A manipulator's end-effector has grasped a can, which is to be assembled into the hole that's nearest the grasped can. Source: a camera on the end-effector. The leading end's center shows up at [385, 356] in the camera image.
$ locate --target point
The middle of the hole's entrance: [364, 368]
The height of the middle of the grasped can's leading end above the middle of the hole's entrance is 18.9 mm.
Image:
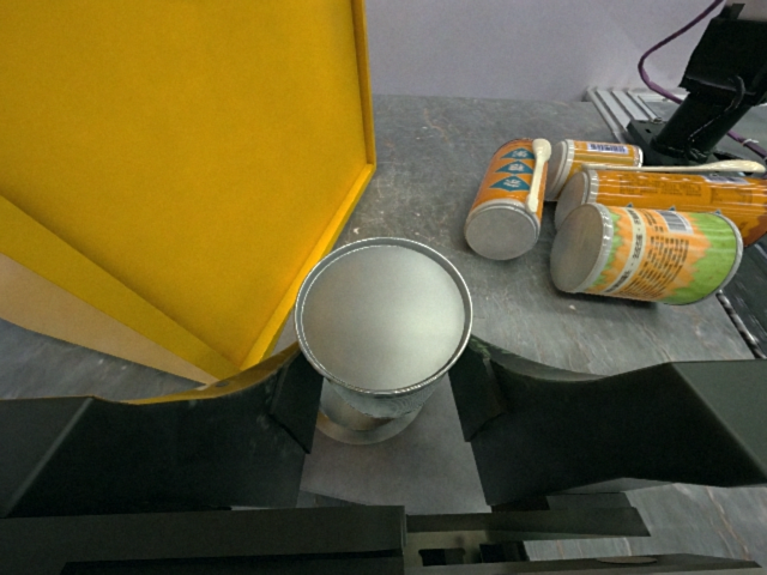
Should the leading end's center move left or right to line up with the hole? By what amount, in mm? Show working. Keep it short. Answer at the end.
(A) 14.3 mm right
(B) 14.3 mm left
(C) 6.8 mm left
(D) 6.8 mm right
Leading end at [385, 356], hole at [364, 368]
Gap along the axis ≈ 18.9 mm
Pushed straight in, it lands at [386, 367]
Its miss has a component of 22.0 px right
Scale that way ≈ 1.54 px/mm
Offset = 22.0 / 1.54 = 14.3 mm
So: B
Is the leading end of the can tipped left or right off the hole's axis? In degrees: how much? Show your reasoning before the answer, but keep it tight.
Leading end at [385, 356]
50 mm back along its center line: [383, 318]
If it were straight, that would be at [381, 310]
The difference has a component of 0.1 px right
At about 2.31 px/mm, that's 0.1 / 2.31 = 0.0 mm
Its rear end leans asin(0.0 / 50) = 0° that way
So: 0°
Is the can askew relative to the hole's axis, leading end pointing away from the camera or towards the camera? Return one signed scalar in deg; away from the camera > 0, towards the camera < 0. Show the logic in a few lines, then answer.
Leading end at [385, 356]
50 mm back along its center line: [383, 318]
If it were straight, that would be at [381, 310]
The difference has a component of 7.8 px towards the camera
At about 1.98 px/mm, that's 7.8 / 1.98 = 3.9 mm
Its rear end leans asin(3.9 / 50) = 4° that way, so its leading end points away from the camera
So: 4
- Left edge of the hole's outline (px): [309, 379]
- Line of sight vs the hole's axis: 21°
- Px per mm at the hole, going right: 1.5
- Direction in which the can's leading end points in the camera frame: [0.02, 0.55, 0.83]
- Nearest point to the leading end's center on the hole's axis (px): [361, 356]
